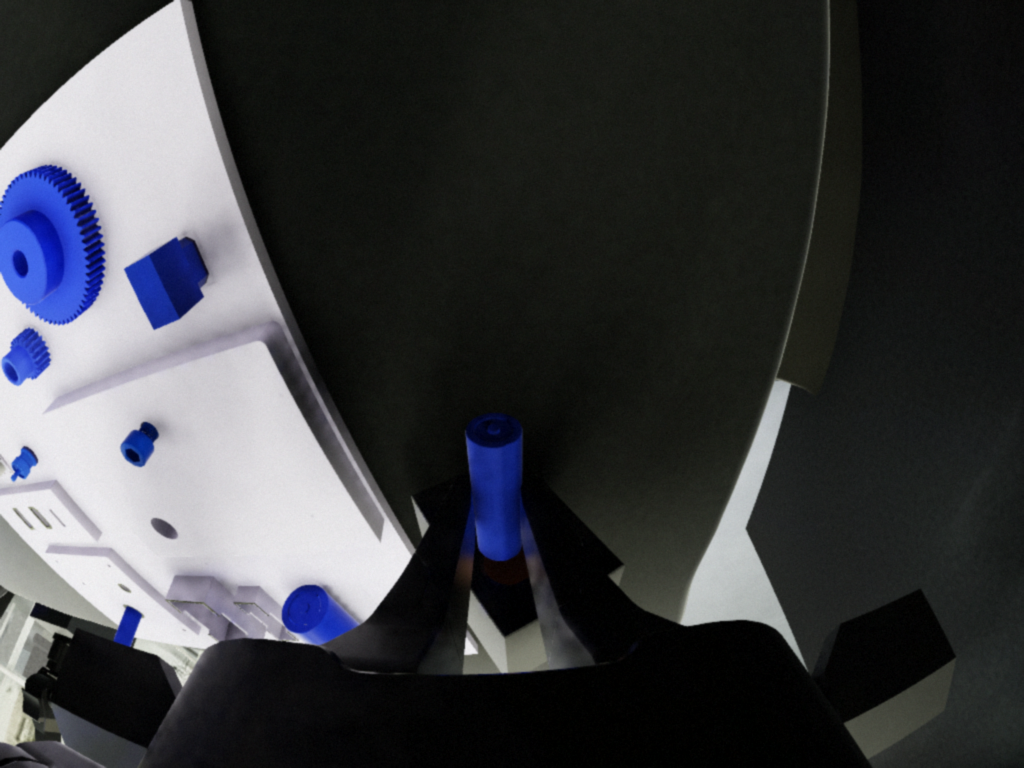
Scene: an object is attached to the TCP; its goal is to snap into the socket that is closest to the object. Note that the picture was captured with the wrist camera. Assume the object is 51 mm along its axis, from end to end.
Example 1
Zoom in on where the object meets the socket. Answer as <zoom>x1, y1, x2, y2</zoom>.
<zoom>380, 400, 590, 610</zoom>
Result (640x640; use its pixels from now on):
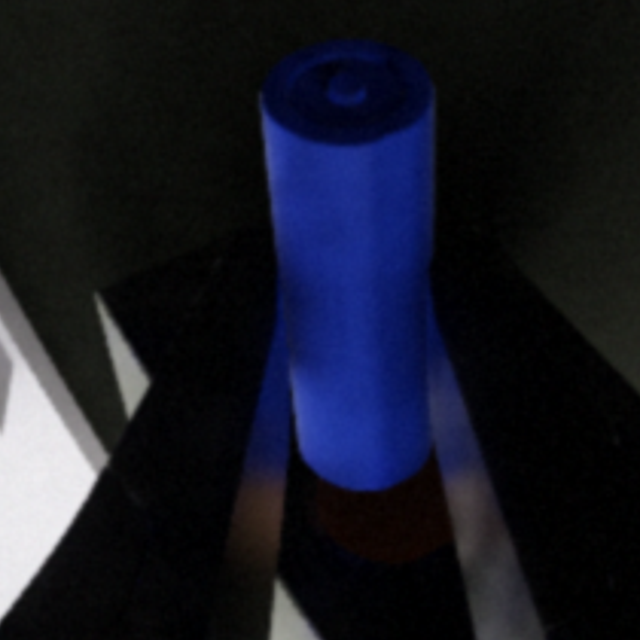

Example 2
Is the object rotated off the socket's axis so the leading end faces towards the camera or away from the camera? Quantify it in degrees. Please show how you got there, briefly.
Leading end at (365, 443)
50 mm back along its center line: (350, 91)
If it were straight, that would be at (342, 99)
The difference has a component of 8.1 px away from the camera
At about 7.82 px/mm, that's 8.1 / 7.82 = 1.0 mm
Its tail end leans asin(1.0 / 50) = 1° that way, so its leading end points towards the camera
Final answer: 1 degree towards

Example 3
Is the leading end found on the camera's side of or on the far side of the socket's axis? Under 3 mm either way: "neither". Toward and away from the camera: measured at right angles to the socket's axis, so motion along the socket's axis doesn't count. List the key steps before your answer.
Leading end at (365, 443), socket at (394, 496)
Gap along the axis ≈ 2.0 mm
Pushed straight in, it lands at (366, 454)
Its miss has a component of 44.1 px away from the camera
Scale that way ≈ 7.56 px/mm
Offset = 44.1 / 7.56 = 5.8 mm
Final answer: far side

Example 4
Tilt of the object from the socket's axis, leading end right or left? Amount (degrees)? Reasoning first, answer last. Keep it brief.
Leading end at (365, 443)
50 mm back along its center line: (350, 91)
If it were straight, that would be at (342, 99)
The difference has a component of 7.8 px right
At about 11.96 px/mm, that's 7.8 / 11.96 = 0.7 mm
Its tail end leans asin(0.7 / 50) = 1° that way, so its leading end points left
Final answer: 1 degree left
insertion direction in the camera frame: [0.02, 0.82, 0.57]
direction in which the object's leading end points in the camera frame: [0.01, 0.83, 0.56]
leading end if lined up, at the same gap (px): (393, 486)
